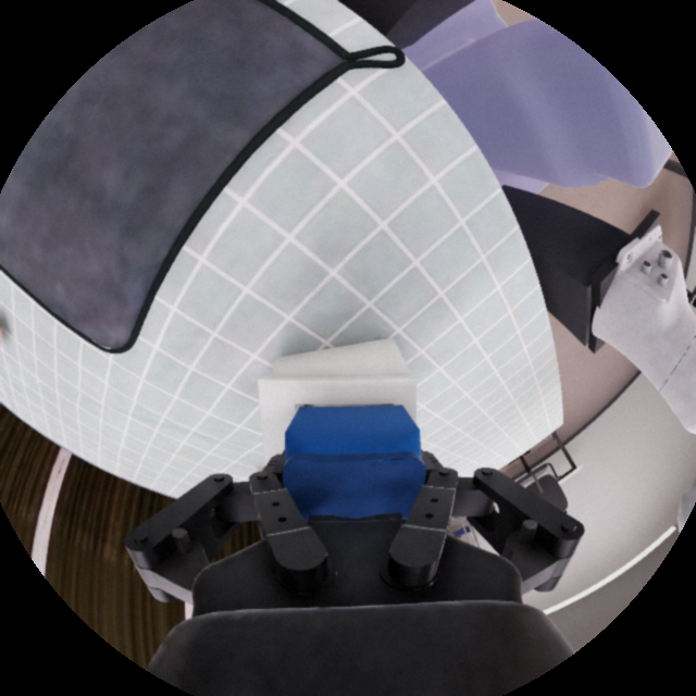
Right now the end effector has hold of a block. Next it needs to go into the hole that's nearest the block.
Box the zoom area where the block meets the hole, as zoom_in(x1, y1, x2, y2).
zoom_in(240, 310, 470, 540)
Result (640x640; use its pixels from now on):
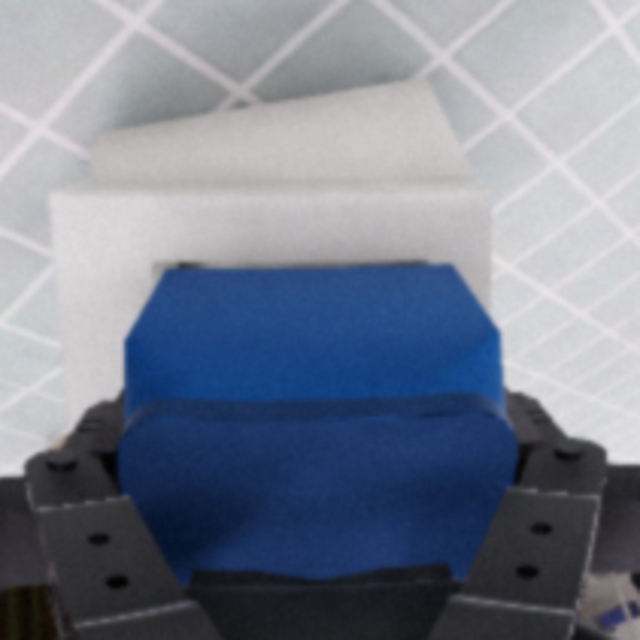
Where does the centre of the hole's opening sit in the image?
[291, 393]
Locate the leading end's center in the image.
[311, 397]
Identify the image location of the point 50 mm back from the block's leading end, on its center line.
[317, 534]
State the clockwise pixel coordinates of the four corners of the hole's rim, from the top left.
[151, 260], [430, 260], [425, 507], [168, 500]
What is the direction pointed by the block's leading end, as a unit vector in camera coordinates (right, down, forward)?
[0.00, -0.08, 1.00]
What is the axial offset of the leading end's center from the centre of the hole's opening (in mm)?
9.6 mm
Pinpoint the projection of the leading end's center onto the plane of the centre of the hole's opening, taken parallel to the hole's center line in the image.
[314, 382]
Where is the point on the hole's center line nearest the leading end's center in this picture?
[287, 409]
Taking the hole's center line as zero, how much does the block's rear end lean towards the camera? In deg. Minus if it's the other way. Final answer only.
-4
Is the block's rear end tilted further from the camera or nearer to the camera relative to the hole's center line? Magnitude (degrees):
further, 4 deg
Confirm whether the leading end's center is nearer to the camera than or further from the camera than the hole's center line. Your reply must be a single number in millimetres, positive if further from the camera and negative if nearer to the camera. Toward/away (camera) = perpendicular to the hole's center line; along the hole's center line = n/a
-4.1
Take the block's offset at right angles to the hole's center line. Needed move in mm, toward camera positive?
-4.1 mm
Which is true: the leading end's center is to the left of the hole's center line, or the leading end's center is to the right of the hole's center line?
right
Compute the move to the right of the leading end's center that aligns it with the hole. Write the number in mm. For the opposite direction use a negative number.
-4.6
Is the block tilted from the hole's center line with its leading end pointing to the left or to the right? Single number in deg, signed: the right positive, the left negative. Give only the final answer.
-6
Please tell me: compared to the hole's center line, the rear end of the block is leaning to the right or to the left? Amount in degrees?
right, 6 deg
